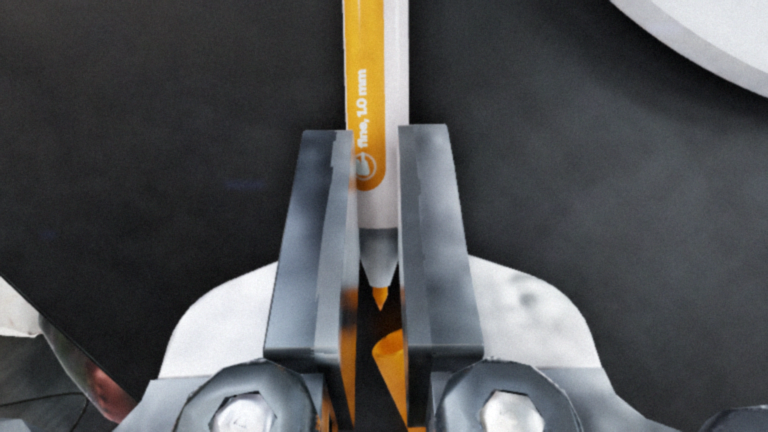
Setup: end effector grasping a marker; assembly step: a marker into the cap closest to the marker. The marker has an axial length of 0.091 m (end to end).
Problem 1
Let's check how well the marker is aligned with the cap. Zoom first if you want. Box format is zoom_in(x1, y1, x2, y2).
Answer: zoom_in(190, 122, 500, 432)
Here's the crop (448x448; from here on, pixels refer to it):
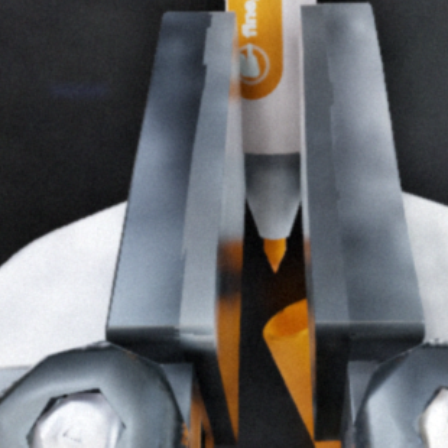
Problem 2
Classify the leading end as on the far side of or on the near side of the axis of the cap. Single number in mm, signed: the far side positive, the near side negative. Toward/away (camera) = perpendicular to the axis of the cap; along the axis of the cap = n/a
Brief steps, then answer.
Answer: Leading end at (275, 273), cap at (298, 317)
Gap along the axis ≈ 7.8 mm
Pushed straight in, it lands at (300, 328)
Its miss has a component of 10.5 px to the near side
Scale that way ≈ 3.21 px/mm
Offset = 10.5 / 3.21 = 3.3 mm
Answer: -3.3
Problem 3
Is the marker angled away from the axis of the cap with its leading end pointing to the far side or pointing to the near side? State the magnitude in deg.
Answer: far side, 4°
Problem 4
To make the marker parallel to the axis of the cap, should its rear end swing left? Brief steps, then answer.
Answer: Leading end at (275, 273)
30 mm back along its center line: (270, 27)
If it were straight, that would be at (171, 49)
The difference has a component of 98.8 px right
At about 8.56 px/mm, that's 98.8 / 8.56 = 11.5 mm
Its rear end leans asin(11.5 / 30) = 23° that way, so its leading end points left
Answer: yes
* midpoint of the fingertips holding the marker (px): (271, 80)
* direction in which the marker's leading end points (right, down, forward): [0.02, 0.99, 0.17]
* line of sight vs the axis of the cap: 67°
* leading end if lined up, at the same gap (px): (274, 264)
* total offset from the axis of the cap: 3.3 mm
